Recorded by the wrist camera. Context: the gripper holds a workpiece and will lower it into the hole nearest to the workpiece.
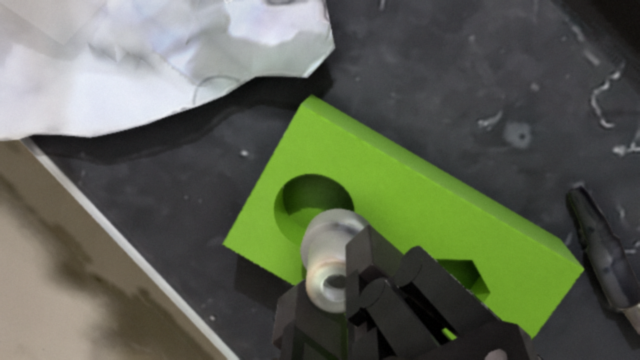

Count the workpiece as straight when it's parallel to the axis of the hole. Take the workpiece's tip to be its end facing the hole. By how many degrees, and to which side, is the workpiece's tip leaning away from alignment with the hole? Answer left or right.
2 degrees, right
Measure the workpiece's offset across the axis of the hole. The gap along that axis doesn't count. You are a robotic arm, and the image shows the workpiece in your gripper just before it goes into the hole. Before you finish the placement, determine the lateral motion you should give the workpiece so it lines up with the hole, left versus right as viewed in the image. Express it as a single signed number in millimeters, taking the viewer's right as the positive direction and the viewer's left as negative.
-9.7 mm
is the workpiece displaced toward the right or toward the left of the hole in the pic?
toward the right
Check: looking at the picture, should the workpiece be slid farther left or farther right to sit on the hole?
Farther left
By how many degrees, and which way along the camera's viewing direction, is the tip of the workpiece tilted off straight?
8° toward the camera
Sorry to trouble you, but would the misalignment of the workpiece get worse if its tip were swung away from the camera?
No
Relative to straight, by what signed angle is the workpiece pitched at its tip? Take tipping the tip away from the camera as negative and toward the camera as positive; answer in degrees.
+8°
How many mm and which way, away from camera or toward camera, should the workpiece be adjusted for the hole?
4.8 mm toward the camera.
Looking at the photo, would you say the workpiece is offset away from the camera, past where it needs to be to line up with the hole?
Yes
